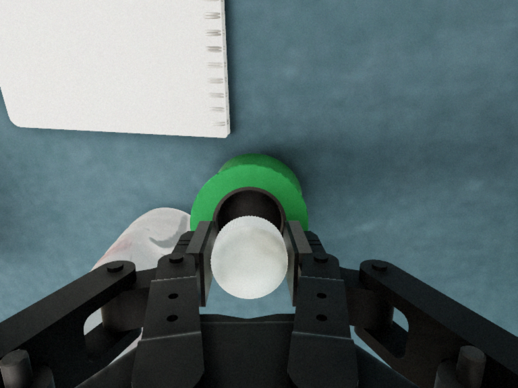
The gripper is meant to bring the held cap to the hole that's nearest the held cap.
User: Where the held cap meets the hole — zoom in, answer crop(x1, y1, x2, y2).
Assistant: crop(120, 170, 280, 330)
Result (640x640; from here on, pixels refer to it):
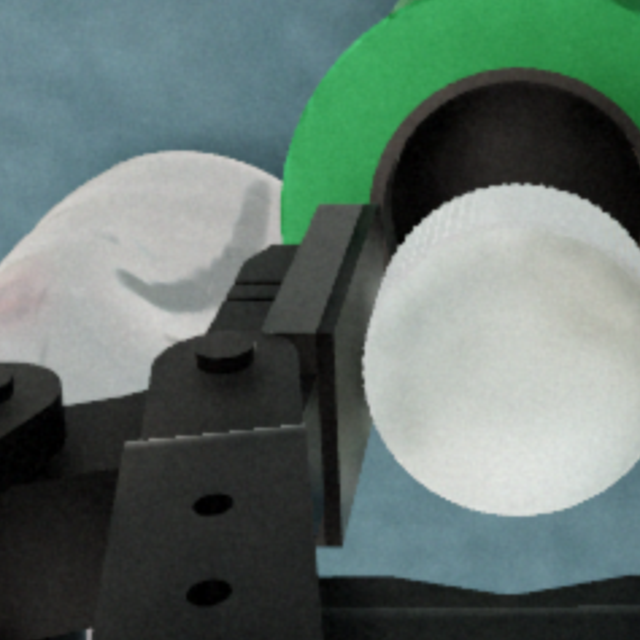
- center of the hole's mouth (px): (518, 215)
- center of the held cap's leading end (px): (519, 320)
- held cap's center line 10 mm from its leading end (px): (518, 349)
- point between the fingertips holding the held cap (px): (517, 302)
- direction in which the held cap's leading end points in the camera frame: [-0.02, -0.15, 0.99]

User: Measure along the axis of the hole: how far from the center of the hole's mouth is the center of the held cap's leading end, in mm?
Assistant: Unclear from nearly end-on: roughly 12 to 30 mm. A side view would settle it.
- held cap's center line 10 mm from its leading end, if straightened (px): (518, 342)
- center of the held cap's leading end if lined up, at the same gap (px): (517, 240)
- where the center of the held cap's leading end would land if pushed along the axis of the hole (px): (519, 287)

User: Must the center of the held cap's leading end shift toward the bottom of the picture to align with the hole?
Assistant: no

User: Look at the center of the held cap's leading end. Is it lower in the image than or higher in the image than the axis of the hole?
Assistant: lower

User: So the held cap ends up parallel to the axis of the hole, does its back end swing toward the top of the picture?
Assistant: yes

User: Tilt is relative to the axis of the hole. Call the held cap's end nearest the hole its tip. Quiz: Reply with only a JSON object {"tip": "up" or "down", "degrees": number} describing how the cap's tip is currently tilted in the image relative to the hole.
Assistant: {"tip": "up", "degrees": 5}
